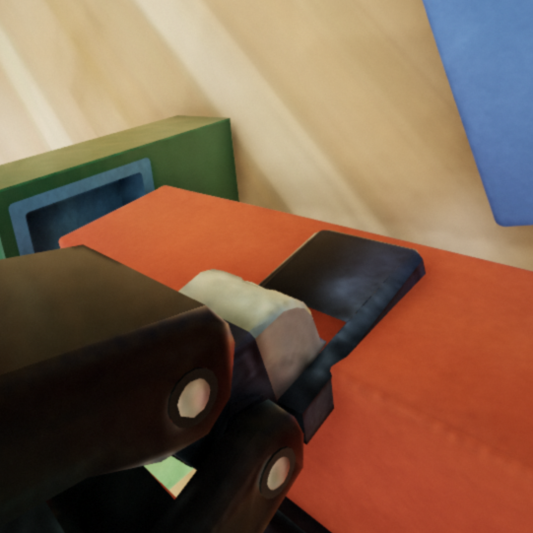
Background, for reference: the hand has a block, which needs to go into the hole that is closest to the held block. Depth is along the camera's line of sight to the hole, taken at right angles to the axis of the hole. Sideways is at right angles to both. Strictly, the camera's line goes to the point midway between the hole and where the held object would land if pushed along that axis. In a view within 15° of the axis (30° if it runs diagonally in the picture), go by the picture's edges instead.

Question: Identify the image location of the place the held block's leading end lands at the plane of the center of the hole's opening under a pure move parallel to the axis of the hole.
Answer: (115, 257)
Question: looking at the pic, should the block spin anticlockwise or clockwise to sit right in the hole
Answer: clockwise
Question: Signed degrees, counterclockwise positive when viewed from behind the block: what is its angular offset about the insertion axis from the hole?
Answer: +5
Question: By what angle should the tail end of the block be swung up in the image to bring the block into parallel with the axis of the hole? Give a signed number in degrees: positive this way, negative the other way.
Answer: 1
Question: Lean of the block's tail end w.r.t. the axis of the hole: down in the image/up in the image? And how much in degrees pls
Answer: 1 deg down
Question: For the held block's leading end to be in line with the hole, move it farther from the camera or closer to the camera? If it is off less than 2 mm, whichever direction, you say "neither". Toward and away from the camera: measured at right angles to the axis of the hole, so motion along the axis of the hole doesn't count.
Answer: closer
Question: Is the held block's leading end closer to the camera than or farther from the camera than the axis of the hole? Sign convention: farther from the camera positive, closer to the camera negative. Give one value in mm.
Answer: 6.6
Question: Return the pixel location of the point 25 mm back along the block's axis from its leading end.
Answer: (182, 289)
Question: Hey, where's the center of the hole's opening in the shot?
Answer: (99, 249)
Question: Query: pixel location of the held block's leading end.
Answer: (129, 263)
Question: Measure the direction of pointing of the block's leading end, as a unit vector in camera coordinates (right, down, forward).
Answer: [-0.64, -0.13, 0.76]
